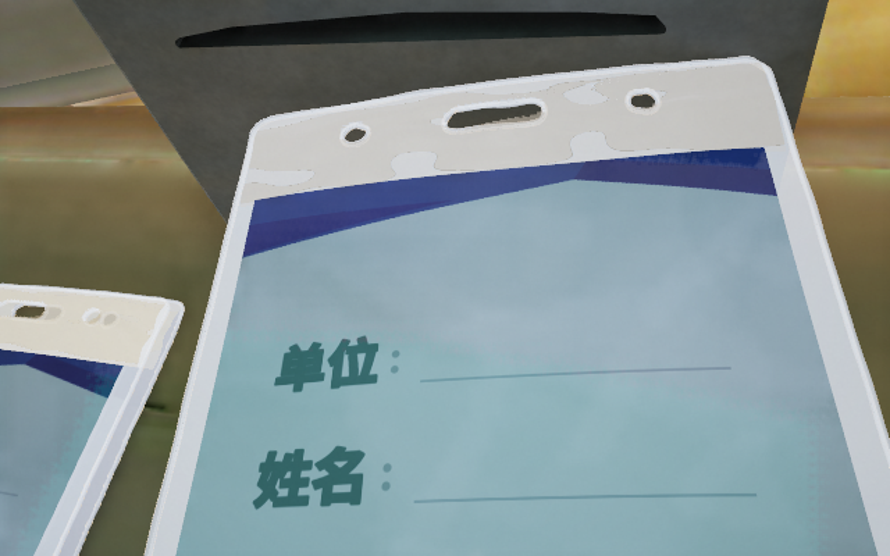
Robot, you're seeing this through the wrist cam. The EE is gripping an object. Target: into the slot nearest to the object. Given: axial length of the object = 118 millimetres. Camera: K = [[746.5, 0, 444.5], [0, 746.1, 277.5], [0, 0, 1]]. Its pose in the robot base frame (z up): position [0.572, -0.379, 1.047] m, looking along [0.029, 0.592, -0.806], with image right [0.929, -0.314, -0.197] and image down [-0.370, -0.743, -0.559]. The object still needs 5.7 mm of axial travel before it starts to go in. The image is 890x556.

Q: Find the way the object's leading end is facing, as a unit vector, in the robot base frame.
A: [0.35, 0.94, 0.01]

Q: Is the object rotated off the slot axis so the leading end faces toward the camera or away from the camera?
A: Away

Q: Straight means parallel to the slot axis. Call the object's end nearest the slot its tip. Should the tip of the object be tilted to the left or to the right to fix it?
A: The tip should be tilted to the right.

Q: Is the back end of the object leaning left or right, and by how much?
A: Right, 9°

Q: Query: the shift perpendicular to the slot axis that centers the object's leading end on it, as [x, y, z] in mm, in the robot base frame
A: [-12.7, 7.4, 6.4]

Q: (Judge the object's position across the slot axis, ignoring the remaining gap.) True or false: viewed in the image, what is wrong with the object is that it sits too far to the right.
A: True

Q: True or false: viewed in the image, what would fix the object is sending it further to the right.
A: False
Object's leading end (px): [494, 86]
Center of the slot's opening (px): [395, 27]
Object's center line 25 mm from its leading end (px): [495, 223]
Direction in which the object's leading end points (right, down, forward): [0.03, -0.83, 0.56]
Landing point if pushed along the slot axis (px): [500, 59]
